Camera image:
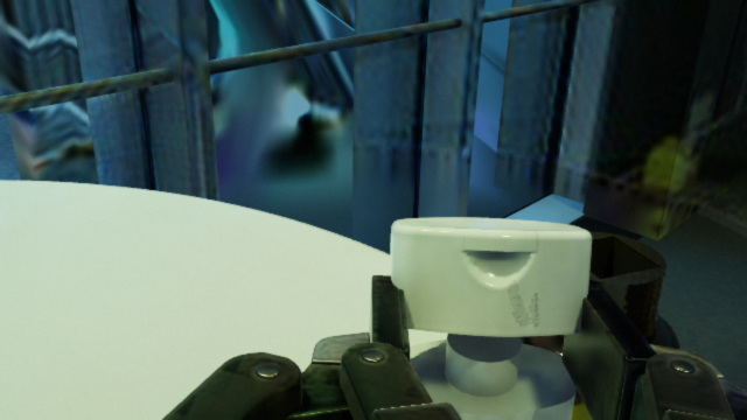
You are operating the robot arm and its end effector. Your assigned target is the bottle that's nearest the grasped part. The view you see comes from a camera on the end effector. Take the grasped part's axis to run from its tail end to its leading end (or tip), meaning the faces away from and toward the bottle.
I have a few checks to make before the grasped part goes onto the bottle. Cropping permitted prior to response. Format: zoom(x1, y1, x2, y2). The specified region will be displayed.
zoom(330, 120, 630, 420)
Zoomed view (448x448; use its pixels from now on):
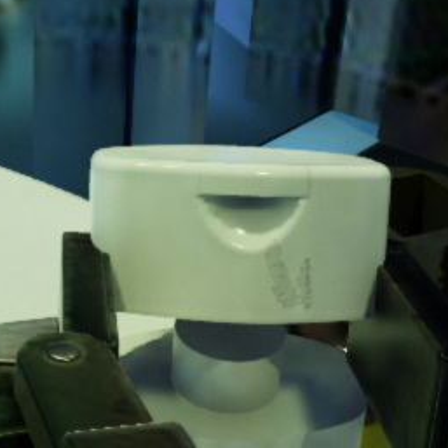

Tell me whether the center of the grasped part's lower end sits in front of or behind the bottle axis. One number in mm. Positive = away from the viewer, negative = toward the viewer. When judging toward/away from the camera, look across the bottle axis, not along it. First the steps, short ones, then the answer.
Leading end at (231,298), bottle at (229,326)
Gap along the axis ≈ 5.6 mm
Pushed straight on, it lands at (228,327)
Its miss has a component of 1.1 px toward the viewer
Scale that way ≈ 3.52 px/mm
Offset = 1.1 / 3.52 = 0.3 mm
Answer: -0.3

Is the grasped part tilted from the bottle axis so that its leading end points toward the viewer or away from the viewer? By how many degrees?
19 degrees toward
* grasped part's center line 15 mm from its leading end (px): (235,207)
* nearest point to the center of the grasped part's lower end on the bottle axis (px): (232,297)
